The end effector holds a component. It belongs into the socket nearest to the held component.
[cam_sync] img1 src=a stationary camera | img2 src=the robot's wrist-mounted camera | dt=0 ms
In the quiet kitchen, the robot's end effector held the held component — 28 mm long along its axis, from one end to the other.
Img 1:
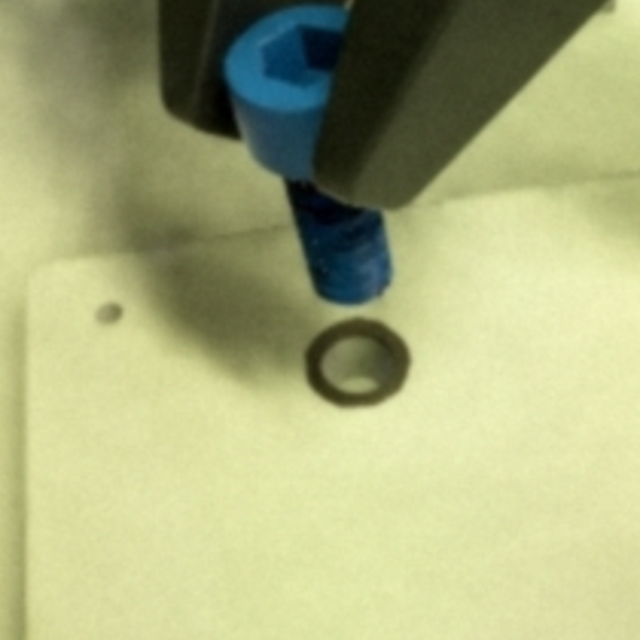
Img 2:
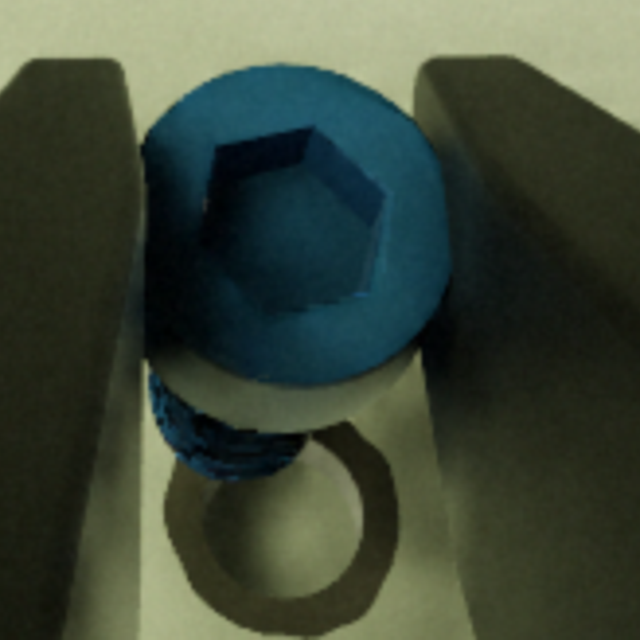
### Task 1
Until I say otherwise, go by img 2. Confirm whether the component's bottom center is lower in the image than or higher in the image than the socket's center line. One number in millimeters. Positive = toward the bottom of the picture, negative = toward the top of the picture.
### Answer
-2.9
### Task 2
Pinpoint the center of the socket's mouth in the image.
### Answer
(281, 513)
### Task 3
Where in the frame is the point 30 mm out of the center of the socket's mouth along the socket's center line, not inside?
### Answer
(292, 423)
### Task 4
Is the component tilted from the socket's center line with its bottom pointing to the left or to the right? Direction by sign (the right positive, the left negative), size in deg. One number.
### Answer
-5
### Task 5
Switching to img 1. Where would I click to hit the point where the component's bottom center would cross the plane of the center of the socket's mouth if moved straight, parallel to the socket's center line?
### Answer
(359, 388)
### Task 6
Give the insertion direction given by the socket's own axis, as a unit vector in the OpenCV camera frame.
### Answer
[0.01, 0.59, 0.81]
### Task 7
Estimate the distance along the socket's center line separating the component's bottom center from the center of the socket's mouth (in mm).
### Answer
20.6
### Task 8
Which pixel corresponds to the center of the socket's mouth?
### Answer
(357, 362)
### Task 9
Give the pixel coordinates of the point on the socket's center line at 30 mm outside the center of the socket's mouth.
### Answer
(347, 183)
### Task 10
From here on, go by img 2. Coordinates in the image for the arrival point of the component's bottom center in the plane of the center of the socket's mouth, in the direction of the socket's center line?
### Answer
(234, 458)
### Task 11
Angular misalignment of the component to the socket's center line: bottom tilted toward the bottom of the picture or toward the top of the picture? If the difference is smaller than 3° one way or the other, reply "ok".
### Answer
Down
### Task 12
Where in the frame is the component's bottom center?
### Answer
(233, 393)
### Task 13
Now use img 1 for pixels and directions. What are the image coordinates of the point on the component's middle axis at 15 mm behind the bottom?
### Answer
(328, 171)
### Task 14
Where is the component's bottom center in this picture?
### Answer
(352, 276)
